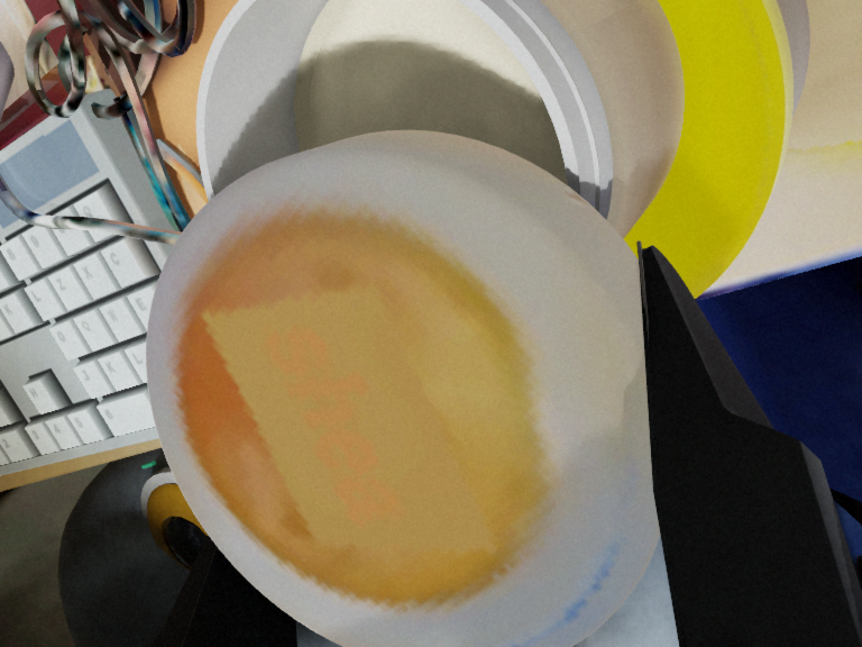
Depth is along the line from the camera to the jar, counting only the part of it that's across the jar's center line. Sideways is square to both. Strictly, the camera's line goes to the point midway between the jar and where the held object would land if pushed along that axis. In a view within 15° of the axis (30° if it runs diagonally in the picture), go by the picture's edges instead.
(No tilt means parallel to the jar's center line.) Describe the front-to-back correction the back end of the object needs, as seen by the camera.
Leaning away from the camera
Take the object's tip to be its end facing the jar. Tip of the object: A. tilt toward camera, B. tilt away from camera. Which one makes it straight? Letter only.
A
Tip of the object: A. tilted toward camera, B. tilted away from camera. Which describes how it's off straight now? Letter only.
B
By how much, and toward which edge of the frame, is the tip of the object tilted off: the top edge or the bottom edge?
2.5° toward the bottom edge
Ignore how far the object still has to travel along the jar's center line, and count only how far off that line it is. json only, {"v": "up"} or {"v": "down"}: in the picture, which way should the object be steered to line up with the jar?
{"v": "up"}
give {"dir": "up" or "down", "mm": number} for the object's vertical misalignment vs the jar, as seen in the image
{"dir": "down", "mm": 26}
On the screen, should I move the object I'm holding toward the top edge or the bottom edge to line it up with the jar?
top
